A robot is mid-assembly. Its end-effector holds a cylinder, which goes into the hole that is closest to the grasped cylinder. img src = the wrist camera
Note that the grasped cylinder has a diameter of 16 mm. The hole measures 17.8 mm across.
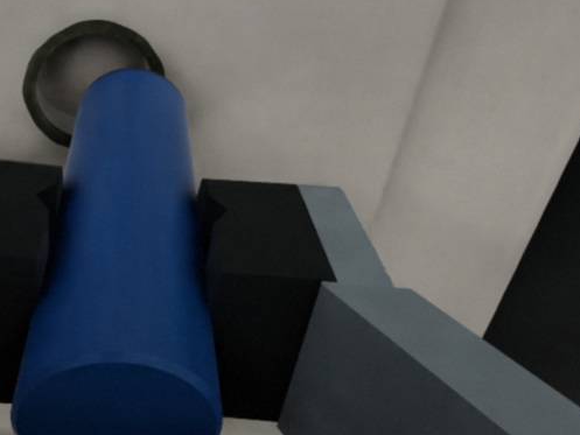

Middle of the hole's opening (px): (95, 89)
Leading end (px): (132, 115)
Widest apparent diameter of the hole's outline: 118 px
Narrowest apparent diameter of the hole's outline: 106 px
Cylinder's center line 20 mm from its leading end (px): (128, 197)
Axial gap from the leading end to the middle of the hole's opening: 5 mm
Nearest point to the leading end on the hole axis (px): (98, 104)
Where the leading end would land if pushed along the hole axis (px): (127, 100)
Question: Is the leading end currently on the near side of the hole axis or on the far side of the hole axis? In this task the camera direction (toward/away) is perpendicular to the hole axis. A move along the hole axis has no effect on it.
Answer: Far side
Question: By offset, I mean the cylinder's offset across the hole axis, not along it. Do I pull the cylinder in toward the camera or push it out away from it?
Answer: Pull it in toward the camera, 3 mm.
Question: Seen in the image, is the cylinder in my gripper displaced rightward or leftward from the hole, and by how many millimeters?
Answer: Rightward, 4 mm
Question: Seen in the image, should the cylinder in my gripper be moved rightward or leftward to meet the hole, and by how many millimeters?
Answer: Leftward, 4 mm
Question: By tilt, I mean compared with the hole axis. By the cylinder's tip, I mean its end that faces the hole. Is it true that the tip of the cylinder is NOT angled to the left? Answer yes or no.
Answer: yes
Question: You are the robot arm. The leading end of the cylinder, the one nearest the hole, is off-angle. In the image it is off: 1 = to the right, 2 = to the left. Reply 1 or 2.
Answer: 1
